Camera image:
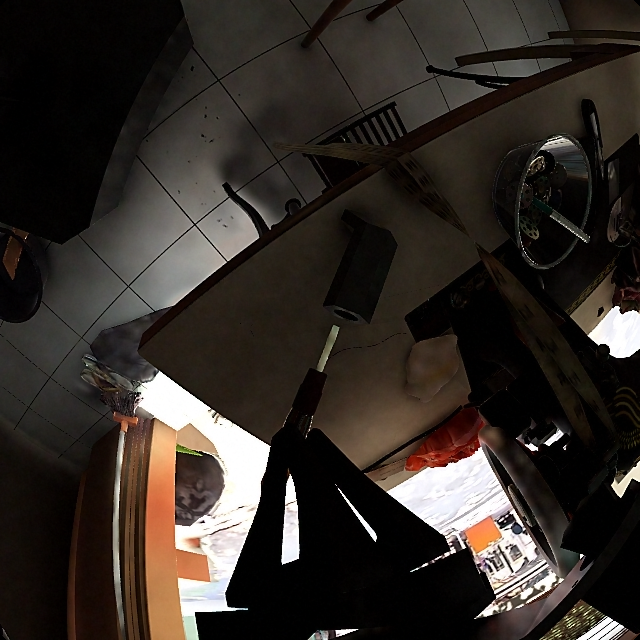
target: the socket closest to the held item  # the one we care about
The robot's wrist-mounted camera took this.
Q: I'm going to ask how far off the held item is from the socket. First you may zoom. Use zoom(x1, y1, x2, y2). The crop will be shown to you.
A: zoom(250, 280, 390, 420)
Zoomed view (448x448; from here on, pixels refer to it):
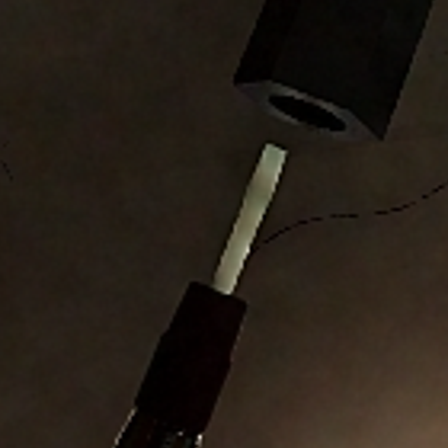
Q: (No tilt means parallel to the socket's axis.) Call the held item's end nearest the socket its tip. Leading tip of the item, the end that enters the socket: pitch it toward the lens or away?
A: Away
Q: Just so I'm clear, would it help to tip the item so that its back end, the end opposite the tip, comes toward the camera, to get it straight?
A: Yes
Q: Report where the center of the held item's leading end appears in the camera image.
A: (277, 147)
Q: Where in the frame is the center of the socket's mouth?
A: (306, 112)
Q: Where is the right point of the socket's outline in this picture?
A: (346, 128)
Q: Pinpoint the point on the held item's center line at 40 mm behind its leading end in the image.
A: (174, 406)
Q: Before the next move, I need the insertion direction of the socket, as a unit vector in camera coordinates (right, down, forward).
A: [0.37, -0.91, 0.19]
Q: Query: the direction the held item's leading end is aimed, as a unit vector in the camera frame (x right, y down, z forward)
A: [0.37, -0.92, 0.12]
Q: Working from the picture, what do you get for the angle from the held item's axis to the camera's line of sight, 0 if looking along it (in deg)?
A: 83.2 degrees
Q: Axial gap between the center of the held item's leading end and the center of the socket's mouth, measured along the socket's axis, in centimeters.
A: 0.60 cm
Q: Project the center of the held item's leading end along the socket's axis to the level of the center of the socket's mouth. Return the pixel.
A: (292, 110)
